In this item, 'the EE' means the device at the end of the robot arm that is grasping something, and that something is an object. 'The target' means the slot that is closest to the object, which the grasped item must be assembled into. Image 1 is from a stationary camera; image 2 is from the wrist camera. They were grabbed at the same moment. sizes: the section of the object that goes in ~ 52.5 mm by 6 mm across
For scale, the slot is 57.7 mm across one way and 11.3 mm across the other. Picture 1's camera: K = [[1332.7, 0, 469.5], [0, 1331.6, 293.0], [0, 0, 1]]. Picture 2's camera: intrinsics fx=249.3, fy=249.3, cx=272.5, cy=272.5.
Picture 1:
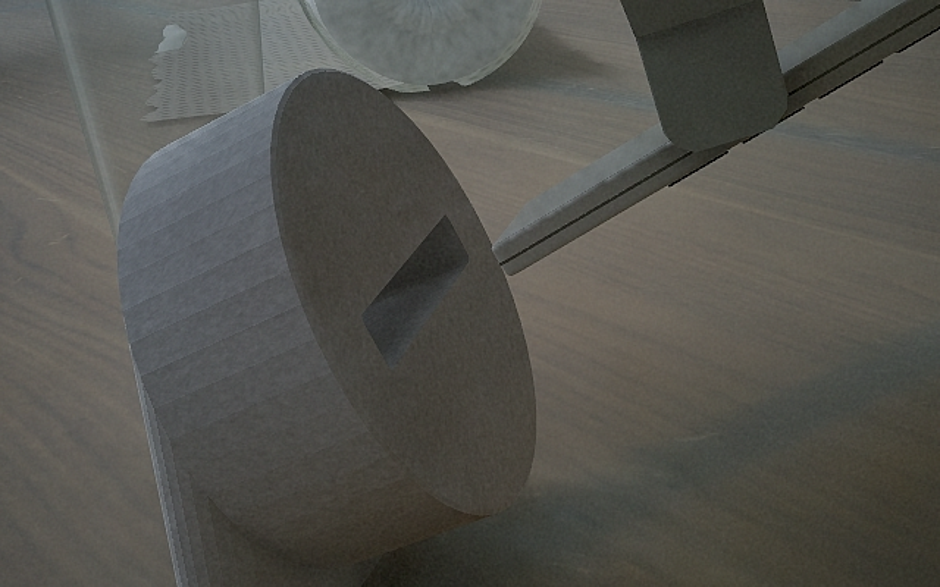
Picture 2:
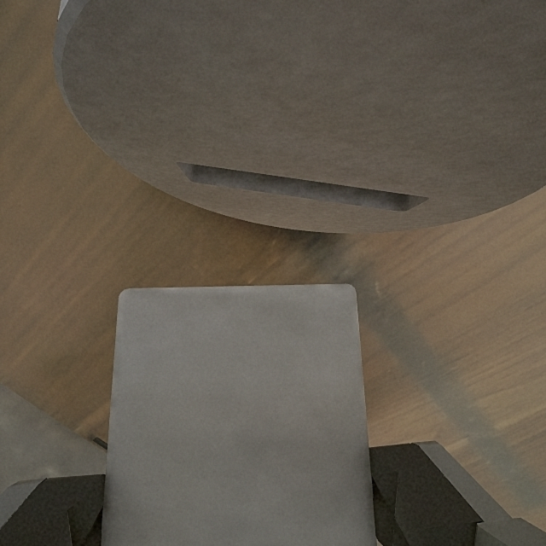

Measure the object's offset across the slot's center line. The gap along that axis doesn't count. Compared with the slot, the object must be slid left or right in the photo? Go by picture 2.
Right

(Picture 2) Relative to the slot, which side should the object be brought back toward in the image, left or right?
Right

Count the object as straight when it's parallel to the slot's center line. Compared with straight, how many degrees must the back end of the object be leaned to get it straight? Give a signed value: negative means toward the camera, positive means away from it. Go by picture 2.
+5°

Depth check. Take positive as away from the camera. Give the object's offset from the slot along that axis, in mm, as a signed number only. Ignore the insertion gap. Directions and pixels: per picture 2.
-2.9

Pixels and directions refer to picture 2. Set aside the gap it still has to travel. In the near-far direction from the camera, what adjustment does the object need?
Move it farther from the camera.

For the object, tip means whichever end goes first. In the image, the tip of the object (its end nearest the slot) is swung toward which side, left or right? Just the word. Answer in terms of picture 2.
left

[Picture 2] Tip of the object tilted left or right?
Left
